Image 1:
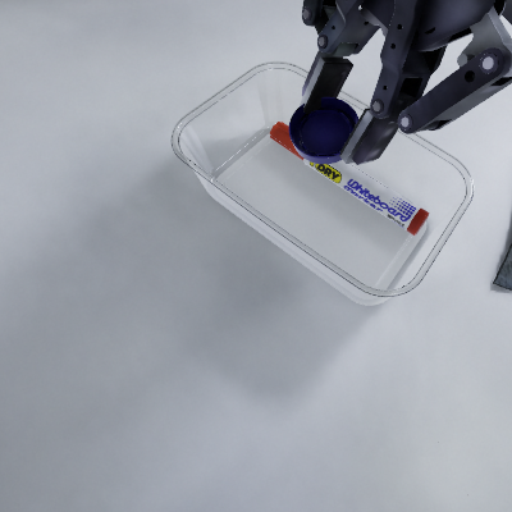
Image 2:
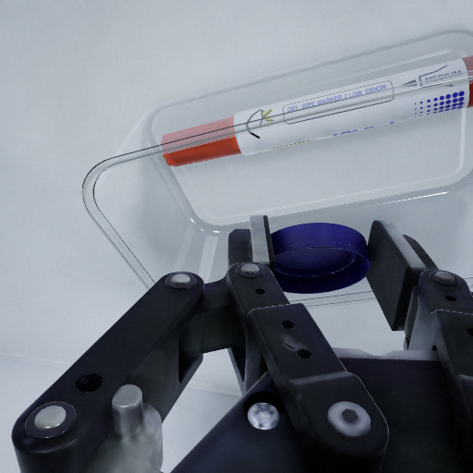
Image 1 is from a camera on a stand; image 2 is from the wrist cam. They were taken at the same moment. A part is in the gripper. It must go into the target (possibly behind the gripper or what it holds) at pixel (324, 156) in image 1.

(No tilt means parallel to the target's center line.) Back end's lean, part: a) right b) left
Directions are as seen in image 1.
b

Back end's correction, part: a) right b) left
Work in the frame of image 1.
a

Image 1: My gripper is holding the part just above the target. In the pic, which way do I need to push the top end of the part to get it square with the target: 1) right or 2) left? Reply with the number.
1

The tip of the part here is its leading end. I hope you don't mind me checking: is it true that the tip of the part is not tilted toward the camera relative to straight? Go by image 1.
Yes

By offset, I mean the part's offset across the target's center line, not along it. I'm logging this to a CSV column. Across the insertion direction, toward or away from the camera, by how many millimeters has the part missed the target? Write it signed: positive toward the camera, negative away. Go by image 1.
-6.7
